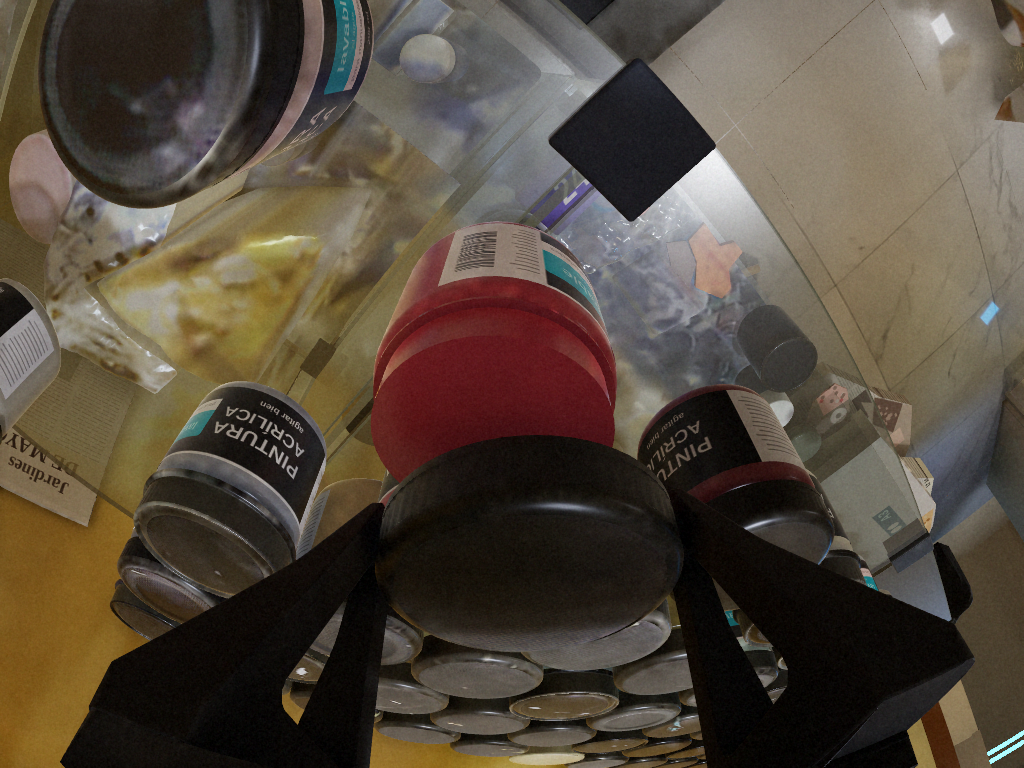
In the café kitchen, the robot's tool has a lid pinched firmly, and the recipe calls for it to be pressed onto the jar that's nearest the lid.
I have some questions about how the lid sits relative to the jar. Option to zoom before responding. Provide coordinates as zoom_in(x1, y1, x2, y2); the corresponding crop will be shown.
zoom_in(280, 208, 840, 768)
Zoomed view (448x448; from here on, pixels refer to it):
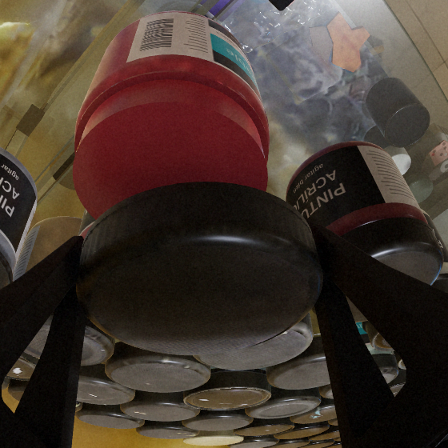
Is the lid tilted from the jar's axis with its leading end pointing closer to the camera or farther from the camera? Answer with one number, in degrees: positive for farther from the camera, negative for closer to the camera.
1
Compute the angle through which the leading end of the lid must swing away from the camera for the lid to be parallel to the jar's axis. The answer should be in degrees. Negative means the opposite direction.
-1
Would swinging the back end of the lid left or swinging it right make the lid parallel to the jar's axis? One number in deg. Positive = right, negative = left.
-1
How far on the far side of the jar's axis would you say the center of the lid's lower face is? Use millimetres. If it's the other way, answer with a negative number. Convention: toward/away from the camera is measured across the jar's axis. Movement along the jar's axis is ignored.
13.3
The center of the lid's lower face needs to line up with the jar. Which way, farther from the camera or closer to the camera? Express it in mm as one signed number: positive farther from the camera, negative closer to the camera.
-13.3
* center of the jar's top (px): (169, 187)
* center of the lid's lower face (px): (198, 267)
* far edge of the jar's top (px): (171, 248)
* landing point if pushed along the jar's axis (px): (197, 216)
